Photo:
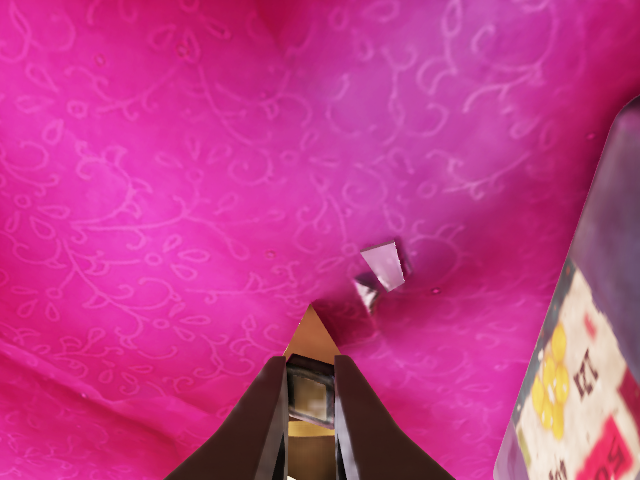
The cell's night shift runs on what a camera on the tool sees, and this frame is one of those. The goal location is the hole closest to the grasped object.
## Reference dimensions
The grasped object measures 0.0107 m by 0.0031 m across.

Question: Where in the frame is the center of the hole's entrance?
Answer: (314, 428)
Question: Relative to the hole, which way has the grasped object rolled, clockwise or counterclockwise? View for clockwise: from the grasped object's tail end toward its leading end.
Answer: clockwise
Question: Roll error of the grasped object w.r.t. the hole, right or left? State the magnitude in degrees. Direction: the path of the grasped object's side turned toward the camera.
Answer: left, 24.7°
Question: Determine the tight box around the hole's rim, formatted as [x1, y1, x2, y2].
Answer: [287, 419, 342, 436]
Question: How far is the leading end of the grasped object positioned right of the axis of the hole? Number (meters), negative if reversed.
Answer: 0.000
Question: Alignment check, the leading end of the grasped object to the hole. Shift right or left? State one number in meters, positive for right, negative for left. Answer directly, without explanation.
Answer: 0.000
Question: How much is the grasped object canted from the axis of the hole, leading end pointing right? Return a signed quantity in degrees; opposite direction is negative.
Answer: 0.4
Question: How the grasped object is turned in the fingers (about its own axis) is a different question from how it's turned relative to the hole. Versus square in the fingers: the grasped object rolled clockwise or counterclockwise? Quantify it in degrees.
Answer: clockwise, 23.3°
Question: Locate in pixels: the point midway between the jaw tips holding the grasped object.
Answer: (310, 378)
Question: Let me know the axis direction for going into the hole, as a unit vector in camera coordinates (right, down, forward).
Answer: [0.00, 0.82, 0.57]
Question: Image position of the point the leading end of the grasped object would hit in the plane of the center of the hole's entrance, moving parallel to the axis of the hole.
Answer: (313, 425)
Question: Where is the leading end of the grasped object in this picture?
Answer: (313, 418)
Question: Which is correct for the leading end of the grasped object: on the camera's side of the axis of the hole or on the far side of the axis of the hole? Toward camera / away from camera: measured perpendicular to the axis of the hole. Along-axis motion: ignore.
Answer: far side
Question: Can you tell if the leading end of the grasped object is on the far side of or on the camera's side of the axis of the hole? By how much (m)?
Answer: far side, 0.001 m
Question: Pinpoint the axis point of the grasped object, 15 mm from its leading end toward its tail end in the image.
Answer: (312, 367)
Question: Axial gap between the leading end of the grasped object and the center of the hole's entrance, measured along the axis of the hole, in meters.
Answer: 0.002 m
